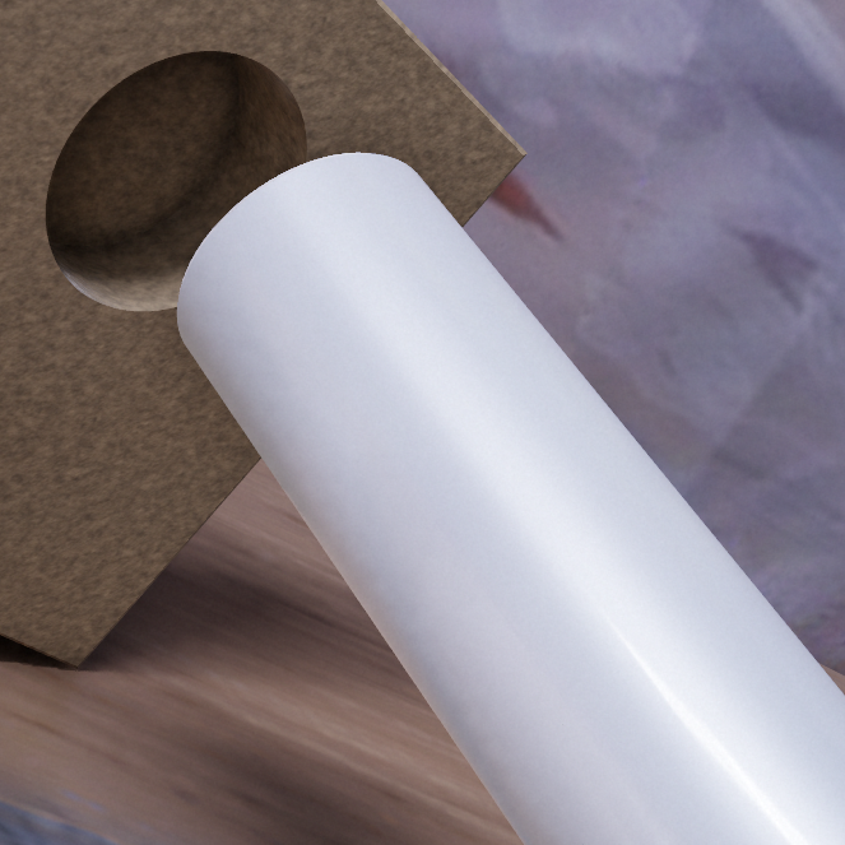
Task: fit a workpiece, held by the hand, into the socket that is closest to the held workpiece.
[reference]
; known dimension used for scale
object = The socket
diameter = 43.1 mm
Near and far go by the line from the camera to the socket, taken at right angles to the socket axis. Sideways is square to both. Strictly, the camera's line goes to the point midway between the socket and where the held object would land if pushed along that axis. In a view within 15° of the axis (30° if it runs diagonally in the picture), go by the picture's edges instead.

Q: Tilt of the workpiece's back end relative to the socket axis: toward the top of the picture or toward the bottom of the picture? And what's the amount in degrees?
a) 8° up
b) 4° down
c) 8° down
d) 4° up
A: c
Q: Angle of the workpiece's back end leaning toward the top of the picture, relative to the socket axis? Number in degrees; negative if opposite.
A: -8
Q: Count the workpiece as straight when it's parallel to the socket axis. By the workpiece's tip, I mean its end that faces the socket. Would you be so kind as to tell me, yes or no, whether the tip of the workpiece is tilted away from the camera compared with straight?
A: No
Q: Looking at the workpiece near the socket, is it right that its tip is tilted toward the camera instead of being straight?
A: Yes
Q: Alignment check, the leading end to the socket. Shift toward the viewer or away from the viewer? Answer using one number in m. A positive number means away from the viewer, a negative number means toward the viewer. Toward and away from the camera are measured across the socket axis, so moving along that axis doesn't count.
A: -0.0075
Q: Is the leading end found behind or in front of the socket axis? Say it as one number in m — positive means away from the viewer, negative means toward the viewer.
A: 0.0075
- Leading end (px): (301, 258)
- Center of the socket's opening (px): (181, 185)
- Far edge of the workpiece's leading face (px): (361, 312)
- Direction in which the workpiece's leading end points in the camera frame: [-0.55, -0.68, 0.50]
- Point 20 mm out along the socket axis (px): (249, 250)
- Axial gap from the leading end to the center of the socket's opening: 0.0211 m
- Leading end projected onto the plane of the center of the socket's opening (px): (229, 191)
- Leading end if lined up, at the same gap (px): (253, 254)
